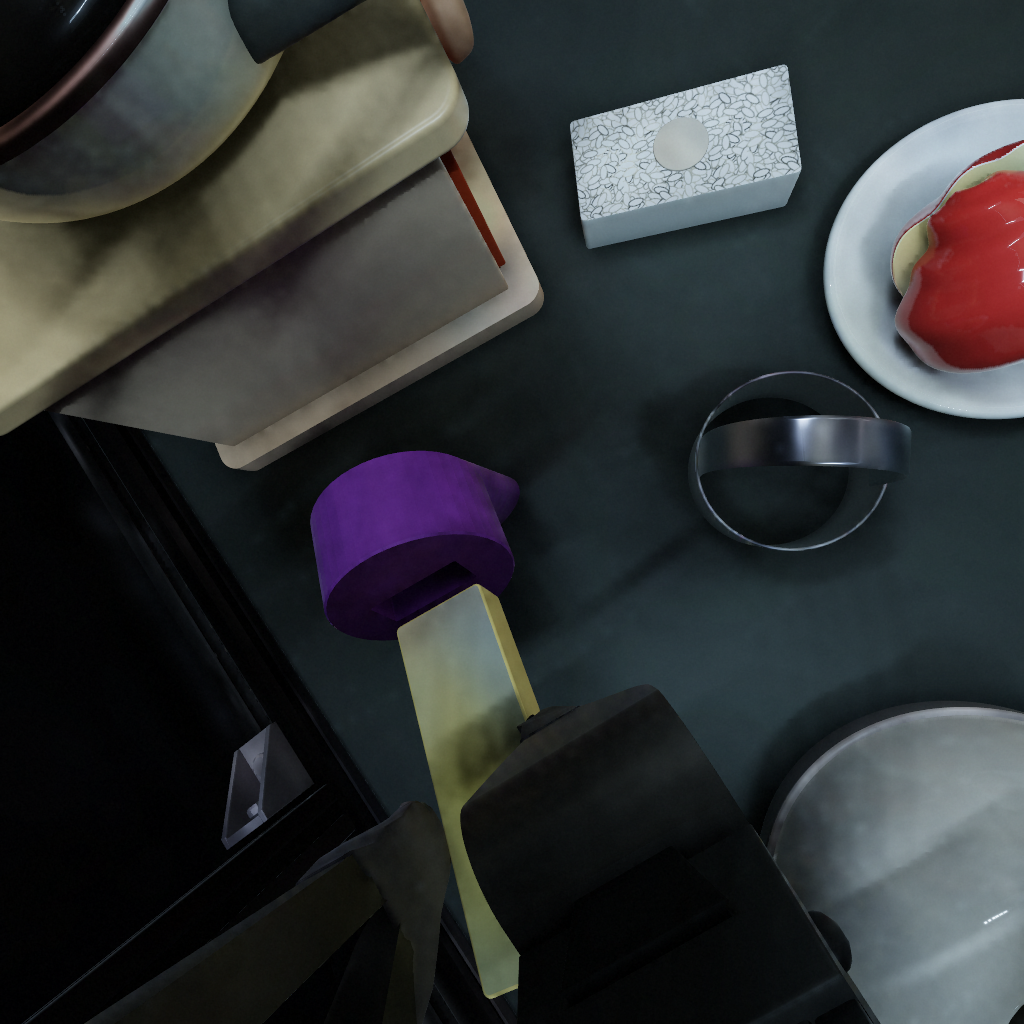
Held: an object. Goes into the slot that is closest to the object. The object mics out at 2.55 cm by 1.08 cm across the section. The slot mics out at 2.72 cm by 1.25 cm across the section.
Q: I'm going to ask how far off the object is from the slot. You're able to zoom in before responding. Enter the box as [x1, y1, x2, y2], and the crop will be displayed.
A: [220, 400, 620, 800]
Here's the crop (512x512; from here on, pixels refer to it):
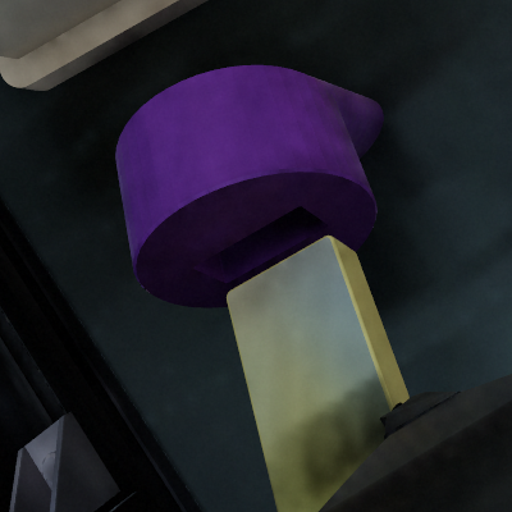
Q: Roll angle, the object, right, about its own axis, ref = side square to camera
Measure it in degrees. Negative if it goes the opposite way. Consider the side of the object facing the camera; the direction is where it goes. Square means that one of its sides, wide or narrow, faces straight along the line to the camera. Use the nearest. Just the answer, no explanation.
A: -23.9
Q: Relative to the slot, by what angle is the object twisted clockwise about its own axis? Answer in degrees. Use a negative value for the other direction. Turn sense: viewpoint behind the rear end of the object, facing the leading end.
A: -0.3
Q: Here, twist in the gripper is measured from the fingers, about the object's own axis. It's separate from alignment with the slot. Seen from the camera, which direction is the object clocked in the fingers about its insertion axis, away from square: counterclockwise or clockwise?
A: counterclockwise
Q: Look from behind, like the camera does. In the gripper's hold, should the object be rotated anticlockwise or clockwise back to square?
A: It should be rotated clockwise by 5.5 degrees.
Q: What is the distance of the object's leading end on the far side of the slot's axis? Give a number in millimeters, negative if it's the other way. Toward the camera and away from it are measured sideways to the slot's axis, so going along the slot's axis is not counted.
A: -3.5
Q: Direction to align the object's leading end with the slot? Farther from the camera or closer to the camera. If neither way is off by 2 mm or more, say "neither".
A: Farther
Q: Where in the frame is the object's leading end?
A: [290, 270]
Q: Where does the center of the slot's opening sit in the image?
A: [261, 246]
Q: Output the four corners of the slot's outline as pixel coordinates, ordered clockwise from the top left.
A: [191, 268], [300, 205], [329, 225], [226, 283]
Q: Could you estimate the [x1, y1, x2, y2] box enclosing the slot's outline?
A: [191, 205, 329, 283]
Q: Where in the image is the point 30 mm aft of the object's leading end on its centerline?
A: [334, 414]
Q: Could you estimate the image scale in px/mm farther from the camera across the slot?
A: 2.3
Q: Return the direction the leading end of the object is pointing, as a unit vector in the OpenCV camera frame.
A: [-0.33, -0.76, 0.56]
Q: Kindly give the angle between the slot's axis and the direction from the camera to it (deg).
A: 60.7 deg
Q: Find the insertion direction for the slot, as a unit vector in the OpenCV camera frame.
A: [-0.32, -0.76, 0.56]
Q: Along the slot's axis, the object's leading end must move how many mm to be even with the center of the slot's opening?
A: 9.1 mm
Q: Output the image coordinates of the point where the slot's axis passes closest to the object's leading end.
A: [272, 284]
